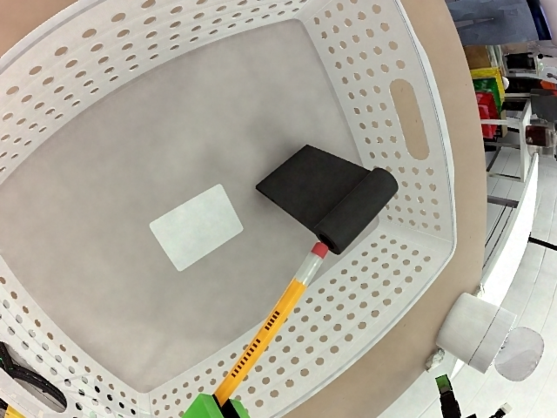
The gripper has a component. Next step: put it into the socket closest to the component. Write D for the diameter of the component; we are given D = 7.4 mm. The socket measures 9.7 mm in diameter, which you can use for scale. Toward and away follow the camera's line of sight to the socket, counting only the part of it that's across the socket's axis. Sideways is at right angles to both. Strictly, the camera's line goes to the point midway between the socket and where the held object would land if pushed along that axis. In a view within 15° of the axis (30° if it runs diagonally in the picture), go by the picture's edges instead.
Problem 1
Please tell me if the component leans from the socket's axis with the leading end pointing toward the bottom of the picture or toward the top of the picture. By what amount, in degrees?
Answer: 15° up
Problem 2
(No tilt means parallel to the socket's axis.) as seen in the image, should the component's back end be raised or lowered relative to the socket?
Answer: it should be raised.
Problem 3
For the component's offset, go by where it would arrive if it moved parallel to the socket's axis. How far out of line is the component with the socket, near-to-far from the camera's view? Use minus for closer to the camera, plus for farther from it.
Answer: -4.9 mm
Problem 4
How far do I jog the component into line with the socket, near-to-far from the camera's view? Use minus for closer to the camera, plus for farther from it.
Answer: +4.9 mm
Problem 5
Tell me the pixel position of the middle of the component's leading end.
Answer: (323, 244)
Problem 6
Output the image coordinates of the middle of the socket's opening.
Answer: (326, 241)
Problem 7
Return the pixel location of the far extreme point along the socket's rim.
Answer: (324, 243)
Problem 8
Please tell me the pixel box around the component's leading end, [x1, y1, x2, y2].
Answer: [317, 240, 329, 248]
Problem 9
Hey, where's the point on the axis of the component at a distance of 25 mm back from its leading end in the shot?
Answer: (293, 292)
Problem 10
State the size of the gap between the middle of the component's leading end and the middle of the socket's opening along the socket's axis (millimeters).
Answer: 3.3
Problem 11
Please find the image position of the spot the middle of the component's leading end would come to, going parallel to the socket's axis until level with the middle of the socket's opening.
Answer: (328, 239)
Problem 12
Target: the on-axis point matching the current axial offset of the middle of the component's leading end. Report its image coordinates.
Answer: (321, 246)
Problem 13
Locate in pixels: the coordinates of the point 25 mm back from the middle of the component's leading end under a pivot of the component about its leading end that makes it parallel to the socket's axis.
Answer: (282, 283)
